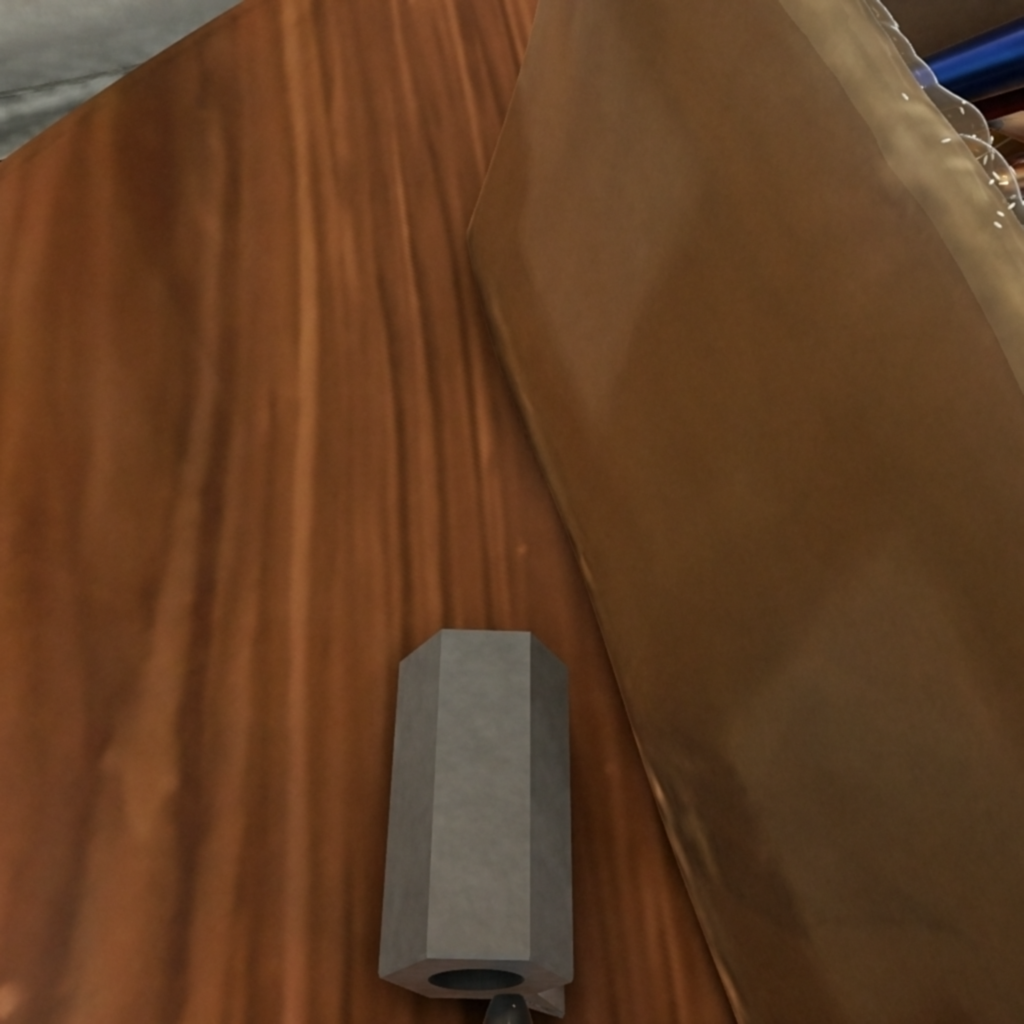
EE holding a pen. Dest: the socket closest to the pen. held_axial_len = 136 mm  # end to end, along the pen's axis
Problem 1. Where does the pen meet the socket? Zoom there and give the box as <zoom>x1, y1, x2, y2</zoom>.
<zoom>390, 724, 690, 1024</zoom>
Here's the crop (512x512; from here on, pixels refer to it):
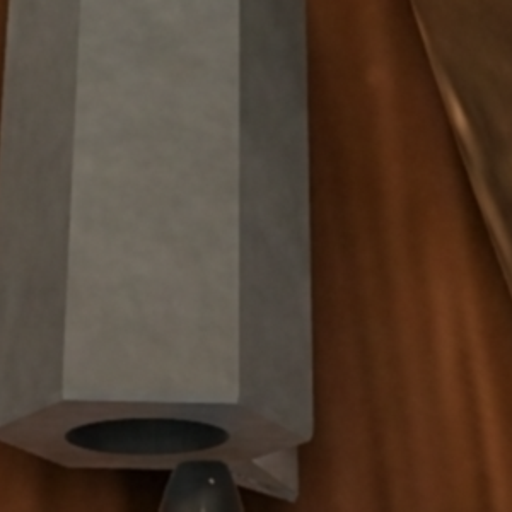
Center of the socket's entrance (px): (146, 437)
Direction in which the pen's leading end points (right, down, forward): [0.01, -0.94, 0.35]
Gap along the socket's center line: 1.2 mm
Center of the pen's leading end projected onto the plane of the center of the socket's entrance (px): (202, 443)

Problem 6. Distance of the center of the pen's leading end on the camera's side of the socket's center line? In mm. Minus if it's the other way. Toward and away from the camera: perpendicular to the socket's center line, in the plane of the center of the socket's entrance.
-1.6

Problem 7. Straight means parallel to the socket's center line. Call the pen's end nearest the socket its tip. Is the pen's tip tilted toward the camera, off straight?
Yes.

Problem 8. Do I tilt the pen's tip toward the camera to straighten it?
No.
